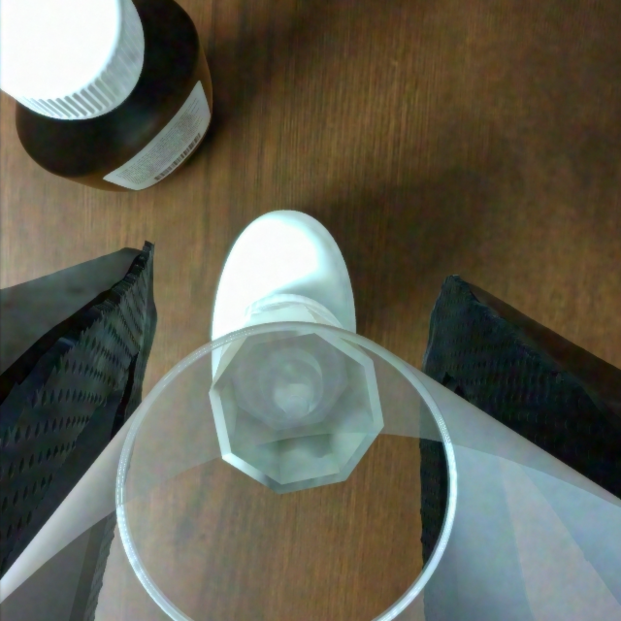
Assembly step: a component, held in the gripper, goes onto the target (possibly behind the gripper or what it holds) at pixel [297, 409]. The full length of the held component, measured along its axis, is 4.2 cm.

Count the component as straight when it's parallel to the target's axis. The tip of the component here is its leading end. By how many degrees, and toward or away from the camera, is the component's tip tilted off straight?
2.6 degrees, away from the camera.
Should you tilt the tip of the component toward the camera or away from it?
toward
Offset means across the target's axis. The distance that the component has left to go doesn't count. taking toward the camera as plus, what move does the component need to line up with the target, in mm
-1.7 mm
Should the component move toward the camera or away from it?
away
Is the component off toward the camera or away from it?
toward
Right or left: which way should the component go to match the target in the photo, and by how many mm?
Right, 2.3 mm
